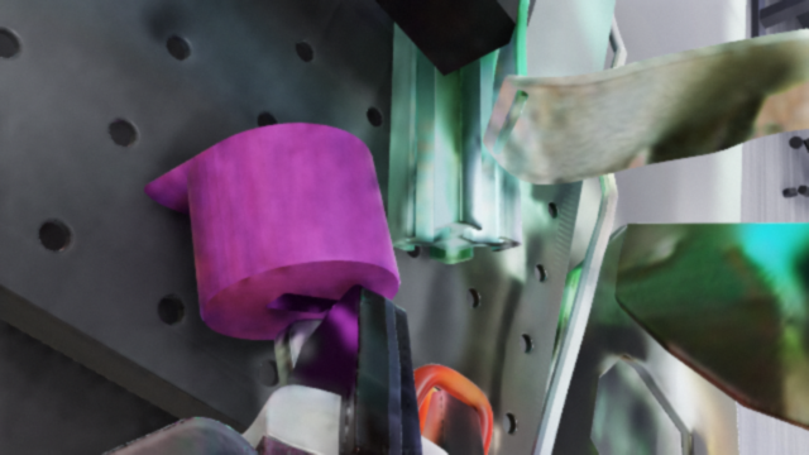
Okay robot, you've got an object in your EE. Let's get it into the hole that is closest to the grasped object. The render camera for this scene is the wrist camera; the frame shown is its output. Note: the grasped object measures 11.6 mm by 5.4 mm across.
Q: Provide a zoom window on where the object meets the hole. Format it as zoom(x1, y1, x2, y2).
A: zoom(250, 270, 390, 410)
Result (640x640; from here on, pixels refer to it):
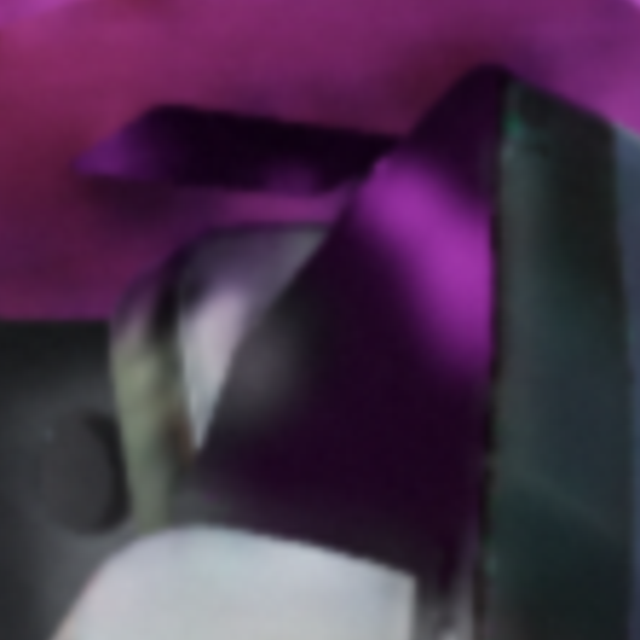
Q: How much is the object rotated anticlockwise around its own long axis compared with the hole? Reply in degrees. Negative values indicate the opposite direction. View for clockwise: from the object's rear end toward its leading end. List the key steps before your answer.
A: Across its leading end, its midline runs from (138, 239) to (351, 232)
Matched to the hole, that would run from (149, 233) to (340, 238)
So it's rolled about 10° anticlockwise
Answer: +10
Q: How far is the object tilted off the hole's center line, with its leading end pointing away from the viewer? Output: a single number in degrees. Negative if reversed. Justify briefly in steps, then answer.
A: If it were straight, the object would be seen about 70° from end-on
It's seen about 76° from end-on
Its rear end leans 76 - 70 = 6° away from the viewer, so its leading end points toward the viewer
Answer: -6
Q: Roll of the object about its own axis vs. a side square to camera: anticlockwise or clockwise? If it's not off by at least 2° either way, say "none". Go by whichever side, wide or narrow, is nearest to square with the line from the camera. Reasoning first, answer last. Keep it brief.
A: Across its leading end, its midline runs from (138, 239) to (351, 232)
Square to the camera, that would run from (124, 257) to (368, 214)
So it's rolled about 31° clockwise
Answer: Clockwise
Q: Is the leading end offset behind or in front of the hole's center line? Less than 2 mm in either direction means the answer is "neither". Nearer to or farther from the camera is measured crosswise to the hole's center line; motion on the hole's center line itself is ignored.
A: Behind
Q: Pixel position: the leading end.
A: (247, 236)
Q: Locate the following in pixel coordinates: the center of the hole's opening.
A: (241, 153)
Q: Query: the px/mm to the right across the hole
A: 25.8
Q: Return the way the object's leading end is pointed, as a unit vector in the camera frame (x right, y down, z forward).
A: [-0.20, -0.92, 0.33]
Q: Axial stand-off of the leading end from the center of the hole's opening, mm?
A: 1.2 mm
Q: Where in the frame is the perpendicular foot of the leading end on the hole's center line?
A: (246, 181)
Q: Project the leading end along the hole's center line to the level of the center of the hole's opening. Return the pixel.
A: (242, 208)
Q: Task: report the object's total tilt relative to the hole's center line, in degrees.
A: 6
